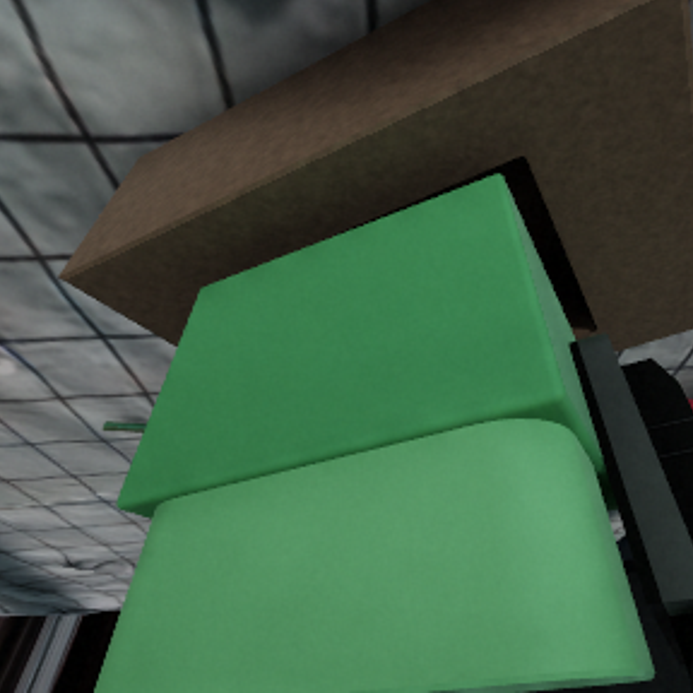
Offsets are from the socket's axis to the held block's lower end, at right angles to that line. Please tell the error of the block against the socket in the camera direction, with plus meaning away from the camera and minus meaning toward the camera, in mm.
-7.5 mm
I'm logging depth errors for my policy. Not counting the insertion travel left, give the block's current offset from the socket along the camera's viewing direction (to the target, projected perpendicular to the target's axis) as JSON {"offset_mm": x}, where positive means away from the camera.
{"offset_mm": -7.5}
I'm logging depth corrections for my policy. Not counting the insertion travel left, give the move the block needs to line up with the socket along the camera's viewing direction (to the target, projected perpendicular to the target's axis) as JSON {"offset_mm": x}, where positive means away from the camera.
{"offset_mm": 7.5}
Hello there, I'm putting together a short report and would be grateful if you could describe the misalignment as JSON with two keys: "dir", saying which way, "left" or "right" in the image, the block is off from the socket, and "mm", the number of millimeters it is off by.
{"dir": "left", "mm": 6.2}
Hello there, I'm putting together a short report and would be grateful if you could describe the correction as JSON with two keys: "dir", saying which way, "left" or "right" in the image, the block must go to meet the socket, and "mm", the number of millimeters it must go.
{"dir": "right", "mm": 6.2}
